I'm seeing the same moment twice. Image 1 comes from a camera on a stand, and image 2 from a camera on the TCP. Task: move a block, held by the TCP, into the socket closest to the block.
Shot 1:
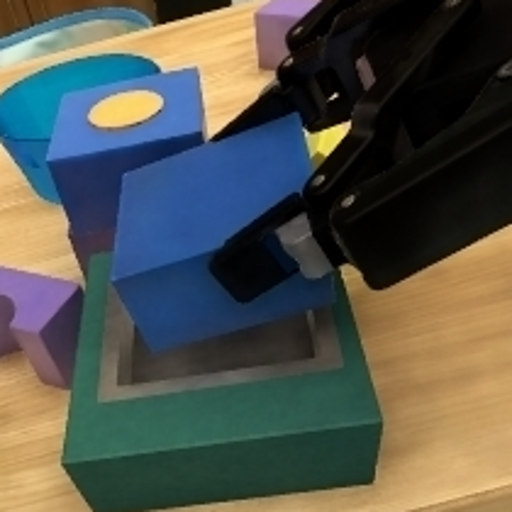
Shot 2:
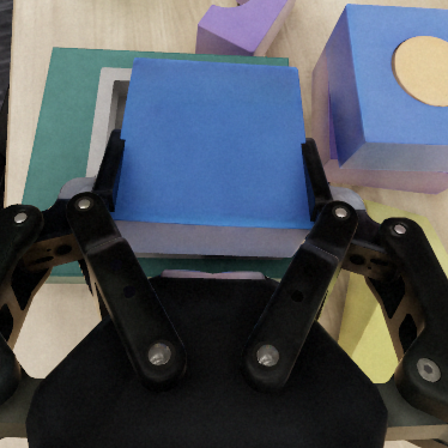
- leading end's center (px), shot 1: [235, 272]
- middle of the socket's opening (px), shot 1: [212, 306]
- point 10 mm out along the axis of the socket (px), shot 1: [209, 286]
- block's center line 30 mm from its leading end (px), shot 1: [213, 208]
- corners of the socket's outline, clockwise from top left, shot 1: [124, 265], [296, 236], [323, 357], [115, 387]
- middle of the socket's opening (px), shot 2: [187, 155]
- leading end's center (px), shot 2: [210, 174]
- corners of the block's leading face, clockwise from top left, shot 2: [140, 104], [283, 112], [294, 258], [118, 252]
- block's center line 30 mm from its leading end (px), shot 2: [213, 141]
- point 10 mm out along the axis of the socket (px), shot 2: [187, 148]
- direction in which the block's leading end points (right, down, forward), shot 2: [-0.08, 0.57, 0.82]
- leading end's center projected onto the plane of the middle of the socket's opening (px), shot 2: [209, 178]
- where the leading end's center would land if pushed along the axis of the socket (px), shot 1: [237, 285]
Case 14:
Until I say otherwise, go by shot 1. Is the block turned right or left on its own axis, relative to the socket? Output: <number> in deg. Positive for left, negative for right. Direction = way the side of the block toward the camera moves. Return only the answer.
1
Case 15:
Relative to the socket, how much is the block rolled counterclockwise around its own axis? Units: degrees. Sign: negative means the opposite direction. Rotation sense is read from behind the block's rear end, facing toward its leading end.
-1
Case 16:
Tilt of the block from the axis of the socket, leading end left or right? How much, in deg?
right, 10°
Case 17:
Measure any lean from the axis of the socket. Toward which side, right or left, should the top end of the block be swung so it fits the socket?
right
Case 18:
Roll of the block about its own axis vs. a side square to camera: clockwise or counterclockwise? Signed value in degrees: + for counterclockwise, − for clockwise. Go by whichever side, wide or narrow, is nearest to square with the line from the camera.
-9
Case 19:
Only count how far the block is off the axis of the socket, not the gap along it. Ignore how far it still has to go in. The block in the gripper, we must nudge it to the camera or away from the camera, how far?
To the camera, 10.8 mm.
